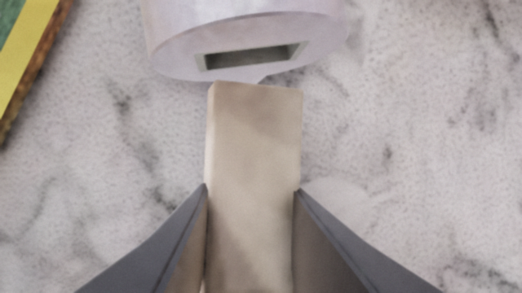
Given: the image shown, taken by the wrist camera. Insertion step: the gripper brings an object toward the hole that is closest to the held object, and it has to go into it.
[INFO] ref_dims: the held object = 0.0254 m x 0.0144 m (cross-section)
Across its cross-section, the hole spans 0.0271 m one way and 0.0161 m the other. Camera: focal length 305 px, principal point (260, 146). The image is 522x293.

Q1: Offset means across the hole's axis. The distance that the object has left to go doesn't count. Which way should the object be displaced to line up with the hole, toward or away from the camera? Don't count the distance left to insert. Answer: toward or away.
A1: away
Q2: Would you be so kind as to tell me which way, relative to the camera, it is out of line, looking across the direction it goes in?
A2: Toward the camera
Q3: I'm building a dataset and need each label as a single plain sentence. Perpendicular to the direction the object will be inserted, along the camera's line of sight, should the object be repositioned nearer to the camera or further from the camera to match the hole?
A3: It should be repositioned further from the camera.
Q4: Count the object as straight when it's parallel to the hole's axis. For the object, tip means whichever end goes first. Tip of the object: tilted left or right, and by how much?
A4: Right by 11°
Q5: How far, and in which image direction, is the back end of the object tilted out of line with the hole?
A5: 11° to the left
